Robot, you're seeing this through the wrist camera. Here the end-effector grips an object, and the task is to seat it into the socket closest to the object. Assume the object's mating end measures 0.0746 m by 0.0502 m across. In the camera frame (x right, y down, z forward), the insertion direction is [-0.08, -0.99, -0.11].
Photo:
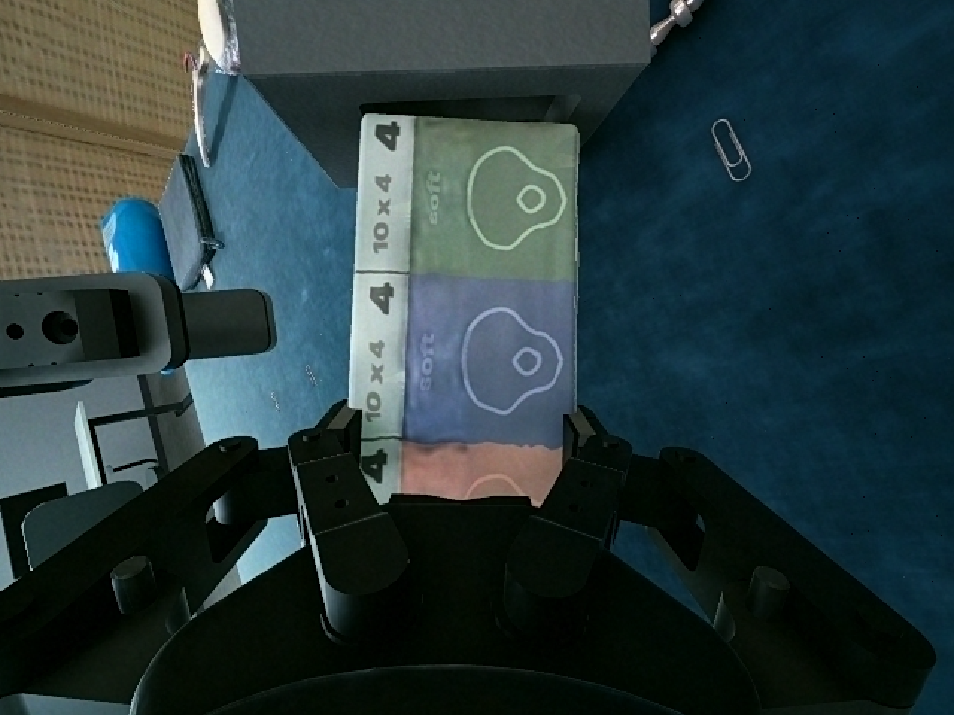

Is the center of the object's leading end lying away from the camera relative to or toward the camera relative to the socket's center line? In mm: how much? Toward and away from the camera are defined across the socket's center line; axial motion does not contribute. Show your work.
Leading end at (470, 153), socket at (468, 133)
Gap along the axis ≈ 9.7 mm
Pushed straight in, it lands at (468, 128)
Its miss has a component of 5.5 px toward the camera
Scale that way ≈ 1.14 px/mm
Offset = 5.5 / 1.14 = 4.8 mm
Answer: toward, 4.8 mm
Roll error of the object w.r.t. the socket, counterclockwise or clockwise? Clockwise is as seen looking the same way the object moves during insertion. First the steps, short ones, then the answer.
Across its leading end, its midline runs from (377, 149) to (560, 158)
Matched to the socket, that would run from (377, 147) to (559, 160)
So it's rolled about 3° counterclockwise
Answer: counterclockwise
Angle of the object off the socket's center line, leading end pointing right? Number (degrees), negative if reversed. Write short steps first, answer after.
Leading end at (470, 153)
50 mm back along its center line: (465, 278)
If it were straight, that would be at (479, 281)
The difference has a component of 13.1 px left
At about 2.49 px/mm, that's 13.1 / 2.49 = 5.3 mm
Its back end leans asin(5.3 / 50) = 6° that way, so its leading end points right
Answer: 6
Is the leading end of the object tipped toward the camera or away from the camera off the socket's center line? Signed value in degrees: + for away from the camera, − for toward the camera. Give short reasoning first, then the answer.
If it were straight, the object would be seen about 69° from end-on
It's seen about 61° from end-on
Its back end leans 69 - 61 = 8° toward the camera, so its leading end points away from the camera
Answer: 8
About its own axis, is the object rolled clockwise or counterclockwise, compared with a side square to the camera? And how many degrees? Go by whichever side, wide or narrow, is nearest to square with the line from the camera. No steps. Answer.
0 deg
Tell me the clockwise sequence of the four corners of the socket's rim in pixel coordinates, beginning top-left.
(357, 102), (584, 94), (545, 155), (381, 163)
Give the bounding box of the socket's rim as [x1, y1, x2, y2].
[357, 94, 584, 163]
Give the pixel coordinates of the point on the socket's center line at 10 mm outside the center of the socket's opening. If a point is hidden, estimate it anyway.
(470, 159)
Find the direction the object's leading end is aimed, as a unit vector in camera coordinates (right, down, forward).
[0.03, -1.00, 0.04]
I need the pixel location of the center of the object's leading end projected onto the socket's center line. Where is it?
(470, 158)
